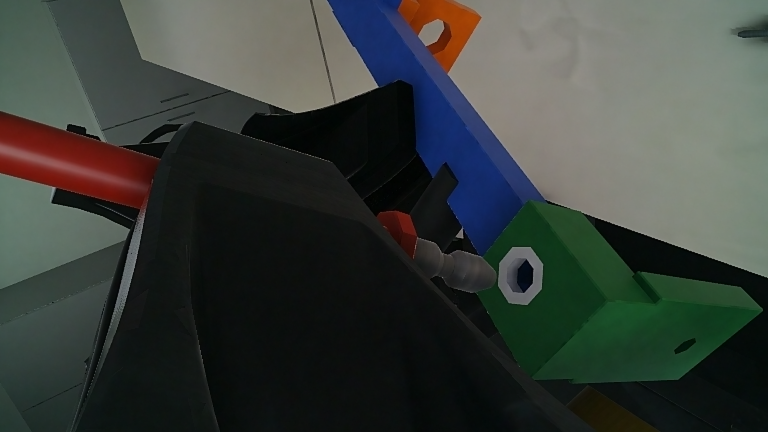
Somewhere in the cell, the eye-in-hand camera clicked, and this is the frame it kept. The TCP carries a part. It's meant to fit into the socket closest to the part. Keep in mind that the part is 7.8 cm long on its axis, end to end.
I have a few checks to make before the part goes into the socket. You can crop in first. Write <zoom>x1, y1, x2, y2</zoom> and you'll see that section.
<zoom>430, 150, 700, 420</zoom>
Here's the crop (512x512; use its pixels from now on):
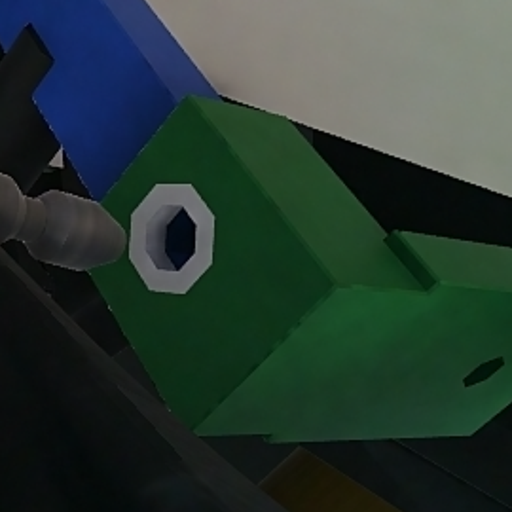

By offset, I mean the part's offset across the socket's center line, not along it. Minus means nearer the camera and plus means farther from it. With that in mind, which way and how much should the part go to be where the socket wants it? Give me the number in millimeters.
+9.2 mm

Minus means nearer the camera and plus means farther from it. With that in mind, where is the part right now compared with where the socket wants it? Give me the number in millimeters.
-9.2 mm

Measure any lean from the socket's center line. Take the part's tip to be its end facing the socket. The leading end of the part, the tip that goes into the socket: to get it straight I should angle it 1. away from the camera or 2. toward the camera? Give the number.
1

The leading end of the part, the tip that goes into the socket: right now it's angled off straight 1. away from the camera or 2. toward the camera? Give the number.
2

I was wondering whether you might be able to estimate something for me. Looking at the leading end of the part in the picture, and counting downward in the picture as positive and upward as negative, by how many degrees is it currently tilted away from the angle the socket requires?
+7°

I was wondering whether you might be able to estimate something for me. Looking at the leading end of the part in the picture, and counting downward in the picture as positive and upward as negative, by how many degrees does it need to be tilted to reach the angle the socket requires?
-7°

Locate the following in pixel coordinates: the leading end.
(115, 244)

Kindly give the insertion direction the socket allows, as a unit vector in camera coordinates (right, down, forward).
[0.81, 0.14, 0.57]

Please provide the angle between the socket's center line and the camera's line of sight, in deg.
41

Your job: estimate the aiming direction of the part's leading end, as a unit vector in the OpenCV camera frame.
[0.85, 0.26, 0.46]

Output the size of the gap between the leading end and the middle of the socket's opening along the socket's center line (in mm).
17.2

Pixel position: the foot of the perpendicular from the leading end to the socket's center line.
(45, 222)

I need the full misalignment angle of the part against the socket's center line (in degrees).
9
